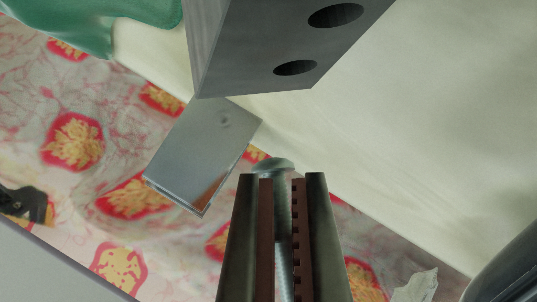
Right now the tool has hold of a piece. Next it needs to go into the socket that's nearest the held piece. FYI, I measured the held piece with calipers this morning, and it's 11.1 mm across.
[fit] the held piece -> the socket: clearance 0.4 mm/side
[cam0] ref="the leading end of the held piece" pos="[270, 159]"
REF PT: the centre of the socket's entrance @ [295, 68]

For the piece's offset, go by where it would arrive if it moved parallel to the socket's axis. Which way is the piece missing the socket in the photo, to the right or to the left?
It's missing it to the left.
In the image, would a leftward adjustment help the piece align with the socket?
No
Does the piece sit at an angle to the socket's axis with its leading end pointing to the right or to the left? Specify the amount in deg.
1 degree right
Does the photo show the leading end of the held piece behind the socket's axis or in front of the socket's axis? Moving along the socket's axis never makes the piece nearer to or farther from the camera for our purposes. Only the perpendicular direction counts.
in front
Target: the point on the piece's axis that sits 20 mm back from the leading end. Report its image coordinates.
[283, 239]
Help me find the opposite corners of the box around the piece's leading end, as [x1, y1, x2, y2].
[251, 154, 290, 163]
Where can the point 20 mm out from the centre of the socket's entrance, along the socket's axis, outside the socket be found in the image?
[308, 141]
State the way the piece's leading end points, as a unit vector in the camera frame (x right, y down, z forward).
[-0.15, -0.97, 0.20]
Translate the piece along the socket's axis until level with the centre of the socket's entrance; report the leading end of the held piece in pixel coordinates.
[256, 70]
